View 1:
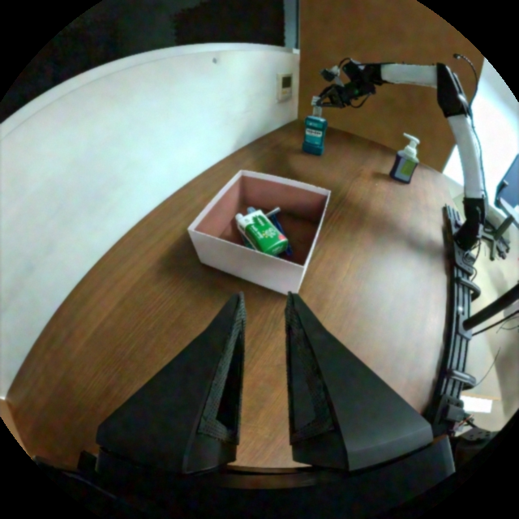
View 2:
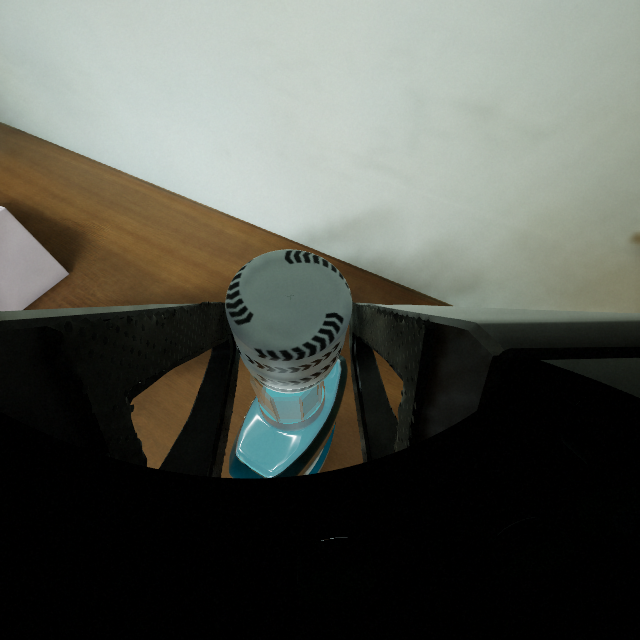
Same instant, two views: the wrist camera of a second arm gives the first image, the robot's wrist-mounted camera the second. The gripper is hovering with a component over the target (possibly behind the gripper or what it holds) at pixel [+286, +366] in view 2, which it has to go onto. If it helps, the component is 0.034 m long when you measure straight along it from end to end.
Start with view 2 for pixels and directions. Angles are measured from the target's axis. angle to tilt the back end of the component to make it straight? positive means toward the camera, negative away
-9°
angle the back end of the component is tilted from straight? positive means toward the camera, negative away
+9°
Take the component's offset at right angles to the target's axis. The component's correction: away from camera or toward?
Toward the camera.
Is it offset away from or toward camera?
Away
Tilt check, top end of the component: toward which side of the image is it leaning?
Right
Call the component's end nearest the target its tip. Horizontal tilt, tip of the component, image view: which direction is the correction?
Right
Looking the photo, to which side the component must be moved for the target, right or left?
Left
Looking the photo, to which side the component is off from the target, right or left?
Right
